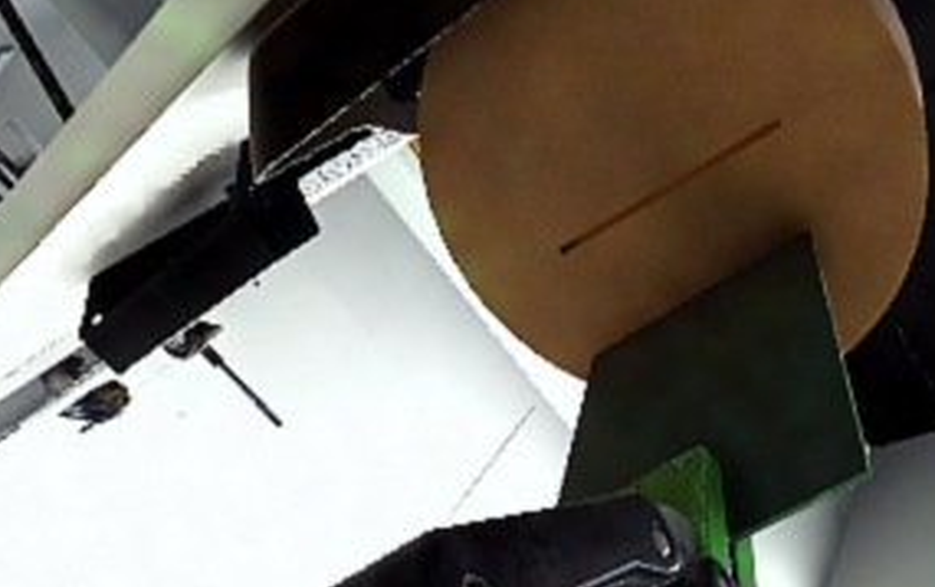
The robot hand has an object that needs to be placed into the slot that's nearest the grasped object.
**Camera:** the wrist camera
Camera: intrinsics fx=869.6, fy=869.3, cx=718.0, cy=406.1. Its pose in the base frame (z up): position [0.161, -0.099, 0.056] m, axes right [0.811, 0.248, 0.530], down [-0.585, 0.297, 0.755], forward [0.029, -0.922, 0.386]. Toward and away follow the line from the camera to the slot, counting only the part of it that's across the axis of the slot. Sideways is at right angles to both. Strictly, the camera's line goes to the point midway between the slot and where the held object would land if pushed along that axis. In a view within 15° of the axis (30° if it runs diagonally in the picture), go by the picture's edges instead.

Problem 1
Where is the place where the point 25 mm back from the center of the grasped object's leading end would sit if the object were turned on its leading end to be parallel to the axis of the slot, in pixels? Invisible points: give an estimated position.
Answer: (681, 334)
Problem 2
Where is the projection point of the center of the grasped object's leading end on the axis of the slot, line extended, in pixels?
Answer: (658, 197)
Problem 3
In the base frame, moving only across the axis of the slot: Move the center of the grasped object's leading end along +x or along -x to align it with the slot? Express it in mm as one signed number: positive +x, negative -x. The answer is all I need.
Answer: +6.3
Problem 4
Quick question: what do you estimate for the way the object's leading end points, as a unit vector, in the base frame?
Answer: [0.34, -0.94, -0.08]
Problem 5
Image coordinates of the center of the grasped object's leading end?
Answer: (697, 296)
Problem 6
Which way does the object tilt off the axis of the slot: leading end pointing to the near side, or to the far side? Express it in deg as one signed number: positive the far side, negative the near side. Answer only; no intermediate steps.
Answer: +5.0
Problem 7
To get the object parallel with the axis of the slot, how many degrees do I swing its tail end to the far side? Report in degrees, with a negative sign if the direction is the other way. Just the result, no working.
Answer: +5.0
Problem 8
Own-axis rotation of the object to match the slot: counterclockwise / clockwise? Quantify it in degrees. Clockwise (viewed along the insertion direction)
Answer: 0.1° clockwise
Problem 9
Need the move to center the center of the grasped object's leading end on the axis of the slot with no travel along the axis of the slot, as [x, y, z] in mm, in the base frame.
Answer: [6.3, 3.4, -32.0]
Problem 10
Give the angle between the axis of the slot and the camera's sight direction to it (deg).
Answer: 23.2
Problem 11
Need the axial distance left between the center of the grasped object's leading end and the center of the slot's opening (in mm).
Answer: 5.9
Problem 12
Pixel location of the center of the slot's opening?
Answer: (663, 191)
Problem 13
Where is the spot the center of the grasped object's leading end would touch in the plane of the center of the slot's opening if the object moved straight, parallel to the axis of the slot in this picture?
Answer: (701, 288)
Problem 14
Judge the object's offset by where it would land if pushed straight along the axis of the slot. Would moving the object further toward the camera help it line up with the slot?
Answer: Yes
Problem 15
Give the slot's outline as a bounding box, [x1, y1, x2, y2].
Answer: [557, 117, 782, 255]
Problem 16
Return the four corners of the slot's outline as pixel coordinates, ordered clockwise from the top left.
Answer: (557, 248), (778, 117), (782, 125), (562, 255)
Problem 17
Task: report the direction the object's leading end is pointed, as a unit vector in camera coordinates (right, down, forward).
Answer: [0.00, -0.54, 0.84]
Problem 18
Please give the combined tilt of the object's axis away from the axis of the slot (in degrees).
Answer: 9.7
